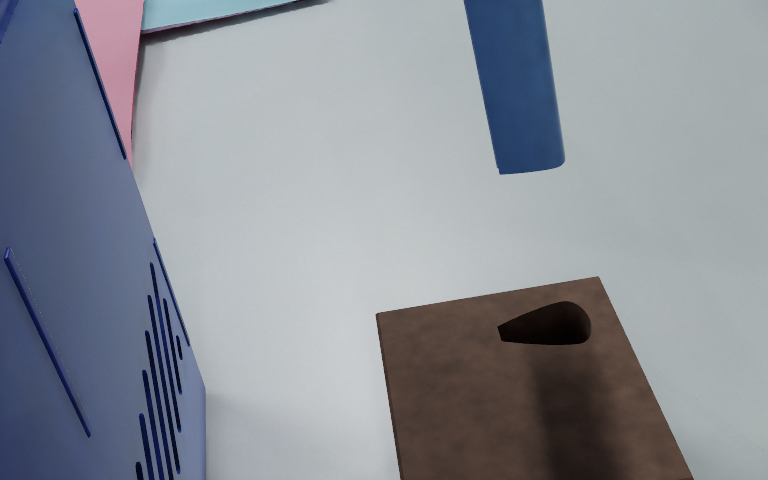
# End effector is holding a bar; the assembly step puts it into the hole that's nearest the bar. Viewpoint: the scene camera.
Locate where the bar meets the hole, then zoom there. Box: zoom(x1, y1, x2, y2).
zoom(328, 30, 768, 470)
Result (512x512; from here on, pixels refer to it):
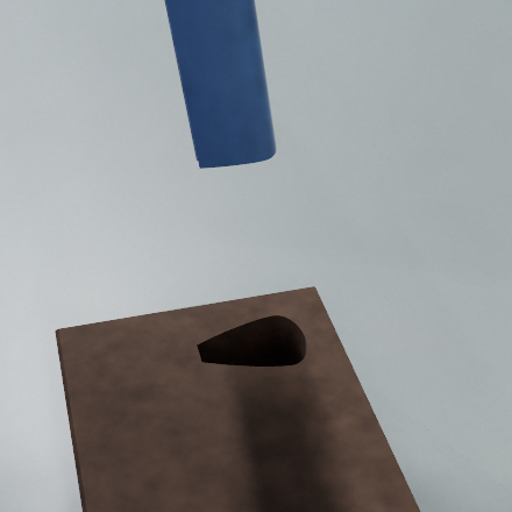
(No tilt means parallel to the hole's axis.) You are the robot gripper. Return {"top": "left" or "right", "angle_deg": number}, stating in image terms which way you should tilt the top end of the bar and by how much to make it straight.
{"top": "right", "angle_deg": 6}
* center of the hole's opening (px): x=252, y=344
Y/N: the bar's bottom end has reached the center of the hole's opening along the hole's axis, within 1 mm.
no
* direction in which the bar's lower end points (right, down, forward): [0.23, 0.78, 0.59]
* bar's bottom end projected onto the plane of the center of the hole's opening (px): x=242, y=296
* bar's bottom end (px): x=236, y=154
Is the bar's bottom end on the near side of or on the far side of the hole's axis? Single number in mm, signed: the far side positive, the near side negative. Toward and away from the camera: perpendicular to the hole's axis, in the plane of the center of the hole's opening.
12.8
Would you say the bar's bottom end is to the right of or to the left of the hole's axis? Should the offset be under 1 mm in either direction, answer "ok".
left
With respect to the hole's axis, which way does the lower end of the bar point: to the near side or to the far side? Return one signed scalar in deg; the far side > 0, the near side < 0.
1
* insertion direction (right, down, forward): [0.12, 0.80, 0.59]
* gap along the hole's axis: 29.8 mm
